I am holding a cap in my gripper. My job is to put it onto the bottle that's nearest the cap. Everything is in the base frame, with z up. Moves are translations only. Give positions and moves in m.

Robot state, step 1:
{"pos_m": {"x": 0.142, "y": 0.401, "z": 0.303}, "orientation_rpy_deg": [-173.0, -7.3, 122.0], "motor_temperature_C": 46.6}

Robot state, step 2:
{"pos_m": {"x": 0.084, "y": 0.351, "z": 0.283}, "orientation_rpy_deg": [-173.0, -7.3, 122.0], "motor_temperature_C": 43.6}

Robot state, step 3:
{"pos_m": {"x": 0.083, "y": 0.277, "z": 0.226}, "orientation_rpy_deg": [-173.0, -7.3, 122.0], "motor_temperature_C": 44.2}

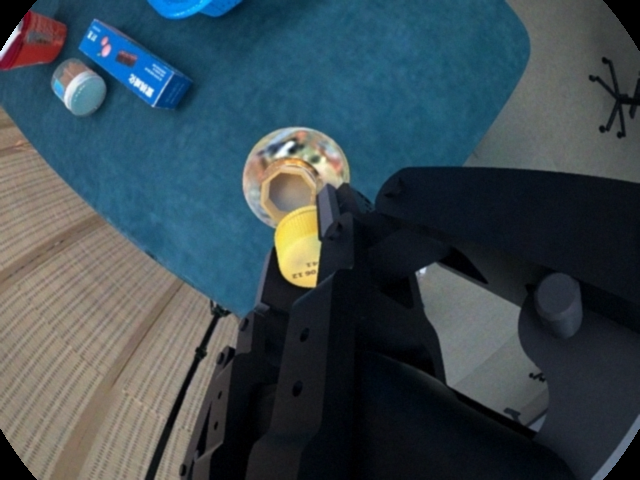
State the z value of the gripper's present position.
0.226
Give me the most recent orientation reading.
[-173.0, -7.3, 122.0]
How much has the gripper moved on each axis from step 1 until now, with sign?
{"x": -0.059, "y": -0.124, "z": -0.077}
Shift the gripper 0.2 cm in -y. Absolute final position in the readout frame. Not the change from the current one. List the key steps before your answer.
Now at {"x": 0.083, "y": 0.277, "z": 0.226}
Move by {"x": 0.000, "y": -0.002, "z": 0.000}
x: 0.083 + 0.000 = 0.083
y: 0.277 - 0.002 = 0.275
z: 0.226 + 0.000 = 0.226
Answer: {"x": 0.083, "y": 0.275, "z": 0.226}
